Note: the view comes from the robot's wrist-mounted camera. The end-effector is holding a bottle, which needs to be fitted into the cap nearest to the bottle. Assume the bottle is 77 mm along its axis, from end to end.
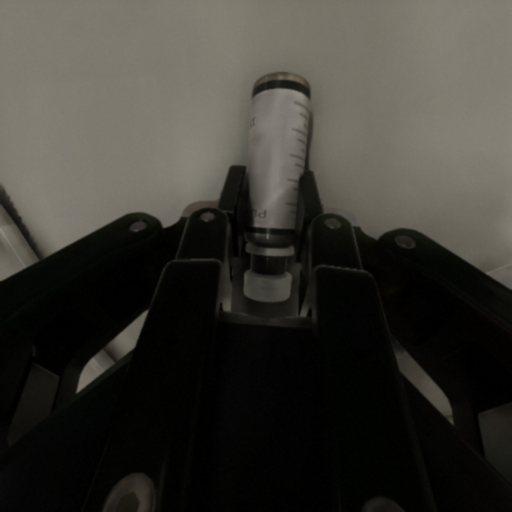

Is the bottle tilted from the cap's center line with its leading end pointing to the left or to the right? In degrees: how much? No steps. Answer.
0 deg

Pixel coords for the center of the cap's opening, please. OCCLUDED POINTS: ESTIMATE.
(268, 273)

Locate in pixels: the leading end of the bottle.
(268, 271)

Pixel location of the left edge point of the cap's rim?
(248, 272)

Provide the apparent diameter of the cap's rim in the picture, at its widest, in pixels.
39 px

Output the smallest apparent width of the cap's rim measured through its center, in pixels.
9 px

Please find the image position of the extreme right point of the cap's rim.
(287, 275)

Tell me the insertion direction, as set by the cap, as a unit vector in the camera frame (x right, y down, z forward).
[-0.07, 0.98, 0.16]

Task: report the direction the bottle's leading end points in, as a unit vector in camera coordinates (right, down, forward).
[-0.06, 0.98, 0.17]

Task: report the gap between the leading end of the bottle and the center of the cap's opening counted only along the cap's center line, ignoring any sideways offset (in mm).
1.1 mm

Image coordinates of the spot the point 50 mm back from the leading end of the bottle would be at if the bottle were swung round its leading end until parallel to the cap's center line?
(276, 157)

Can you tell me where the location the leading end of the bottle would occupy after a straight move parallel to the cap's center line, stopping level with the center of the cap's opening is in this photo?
(267, 273)
